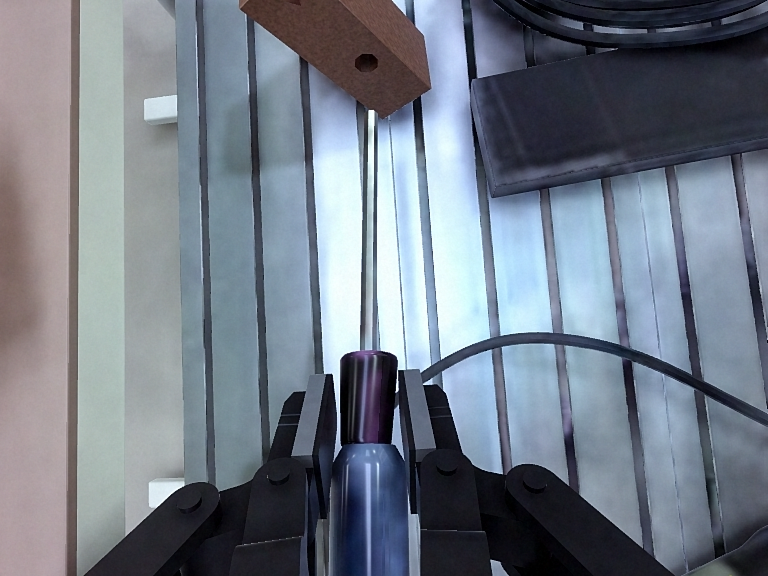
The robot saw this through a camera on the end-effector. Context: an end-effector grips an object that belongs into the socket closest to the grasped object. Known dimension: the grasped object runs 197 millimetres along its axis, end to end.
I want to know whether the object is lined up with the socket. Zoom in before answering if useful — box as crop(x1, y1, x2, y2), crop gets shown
crop(290, 10, 490, 210)
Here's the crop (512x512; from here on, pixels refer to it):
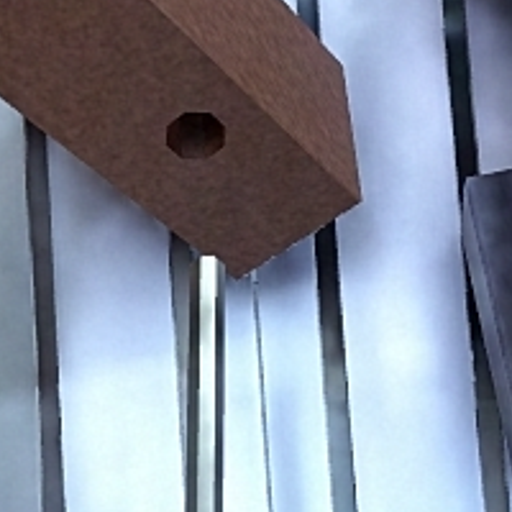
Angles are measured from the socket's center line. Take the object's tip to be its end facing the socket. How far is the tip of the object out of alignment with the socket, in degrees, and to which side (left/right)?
4 degrees, right
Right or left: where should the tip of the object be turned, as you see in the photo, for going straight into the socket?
left
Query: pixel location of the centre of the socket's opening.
[195, 136]
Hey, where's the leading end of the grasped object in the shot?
[207, 269]
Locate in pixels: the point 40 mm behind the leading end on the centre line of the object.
[205, 481]
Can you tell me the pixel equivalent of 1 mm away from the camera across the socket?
4.7
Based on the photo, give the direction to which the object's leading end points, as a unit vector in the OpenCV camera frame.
[0.00, -0.93, 0.37]
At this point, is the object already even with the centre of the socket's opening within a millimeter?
No
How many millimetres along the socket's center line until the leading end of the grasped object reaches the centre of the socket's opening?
28 mm
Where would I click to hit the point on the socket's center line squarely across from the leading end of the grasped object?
[207, 270]
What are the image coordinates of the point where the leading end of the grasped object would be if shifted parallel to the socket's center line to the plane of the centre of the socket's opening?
[195, 134]
